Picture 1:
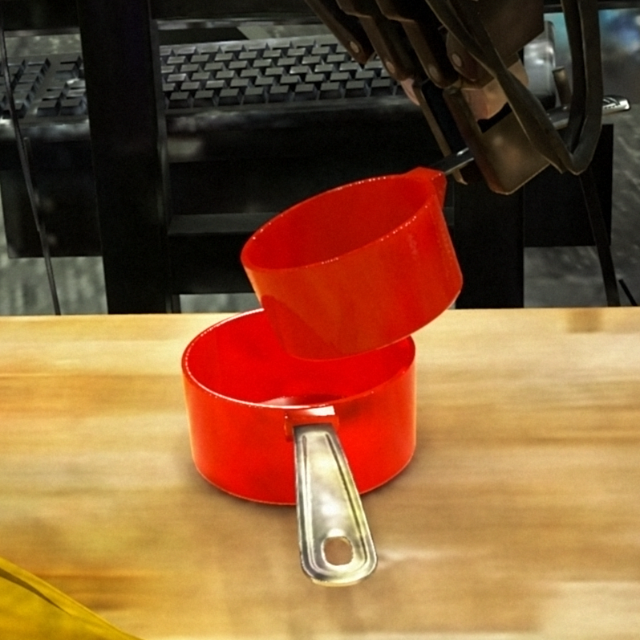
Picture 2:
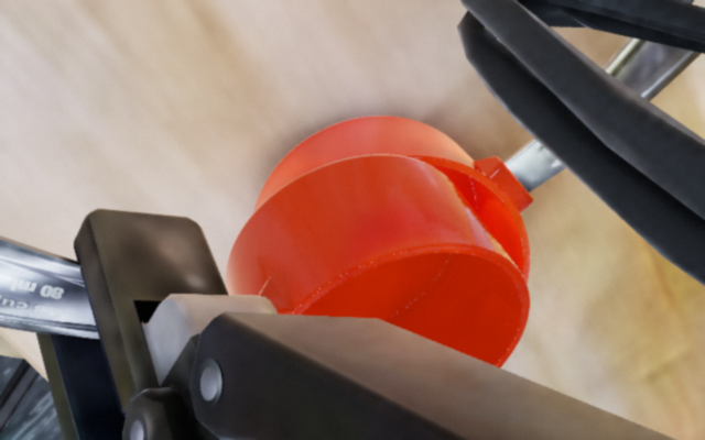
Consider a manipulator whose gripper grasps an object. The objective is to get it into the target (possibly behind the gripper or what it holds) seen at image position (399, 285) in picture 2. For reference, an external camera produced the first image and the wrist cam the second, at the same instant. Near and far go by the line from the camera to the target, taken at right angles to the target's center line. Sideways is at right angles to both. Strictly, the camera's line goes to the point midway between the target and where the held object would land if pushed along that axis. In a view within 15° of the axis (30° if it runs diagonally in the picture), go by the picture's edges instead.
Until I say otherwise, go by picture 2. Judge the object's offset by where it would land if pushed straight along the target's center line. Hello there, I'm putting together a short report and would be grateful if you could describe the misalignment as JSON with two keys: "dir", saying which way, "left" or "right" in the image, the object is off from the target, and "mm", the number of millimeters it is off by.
{"dir": "left", "mm": 8.1}
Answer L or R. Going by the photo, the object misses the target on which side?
L
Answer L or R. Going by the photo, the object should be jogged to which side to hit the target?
R
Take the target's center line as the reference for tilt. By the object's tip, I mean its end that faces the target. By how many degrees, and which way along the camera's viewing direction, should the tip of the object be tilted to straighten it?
17° away from the camera
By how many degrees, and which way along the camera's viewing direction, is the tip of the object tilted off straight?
17° toward the camera
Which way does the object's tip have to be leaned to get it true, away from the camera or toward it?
Away
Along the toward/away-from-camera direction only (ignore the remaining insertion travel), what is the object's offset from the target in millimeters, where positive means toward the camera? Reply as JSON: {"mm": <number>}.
{"mm": 22.3}
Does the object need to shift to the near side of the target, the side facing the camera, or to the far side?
far
